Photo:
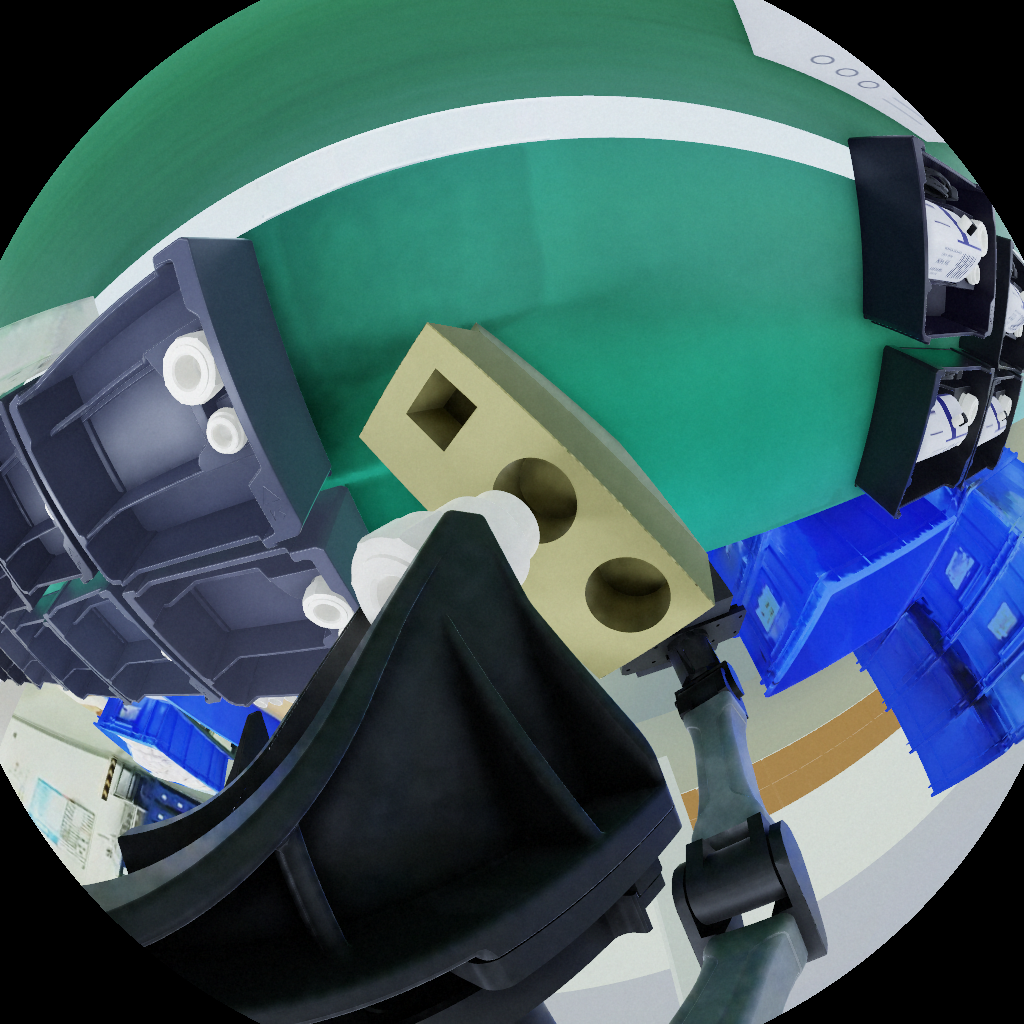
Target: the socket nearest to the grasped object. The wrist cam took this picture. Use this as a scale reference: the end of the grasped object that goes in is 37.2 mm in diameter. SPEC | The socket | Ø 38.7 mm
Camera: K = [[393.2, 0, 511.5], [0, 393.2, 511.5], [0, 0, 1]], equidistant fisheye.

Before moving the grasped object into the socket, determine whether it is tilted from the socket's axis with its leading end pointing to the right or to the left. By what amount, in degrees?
Right, 5 deg
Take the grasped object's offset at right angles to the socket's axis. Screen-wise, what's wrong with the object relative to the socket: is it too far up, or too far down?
It's too far down on the screen.
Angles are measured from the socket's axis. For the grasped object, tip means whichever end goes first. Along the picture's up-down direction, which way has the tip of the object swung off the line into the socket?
Upward
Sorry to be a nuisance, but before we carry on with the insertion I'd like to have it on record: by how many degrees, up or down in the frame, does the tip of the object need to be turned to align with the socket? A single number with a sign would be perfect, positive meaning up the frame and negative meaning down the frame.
-5°
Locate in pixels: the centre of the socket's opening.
[533, 502]
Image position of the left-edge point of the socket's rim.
[492, 496]
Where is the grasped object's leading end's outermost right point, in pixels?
[540, 535]
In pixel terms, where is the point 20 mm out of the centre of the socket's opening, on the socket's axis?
[515, 517]
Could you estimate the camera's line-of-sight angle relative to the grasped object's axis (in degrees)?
38 deg
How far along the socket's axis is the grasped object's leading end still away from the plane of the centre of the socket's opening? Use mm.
28.5 mm
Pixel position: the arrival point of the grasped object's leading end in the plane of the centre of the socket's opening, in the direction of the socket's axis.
[529, 505]
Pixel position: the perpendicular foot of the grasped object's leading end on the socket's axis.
[507, 524]
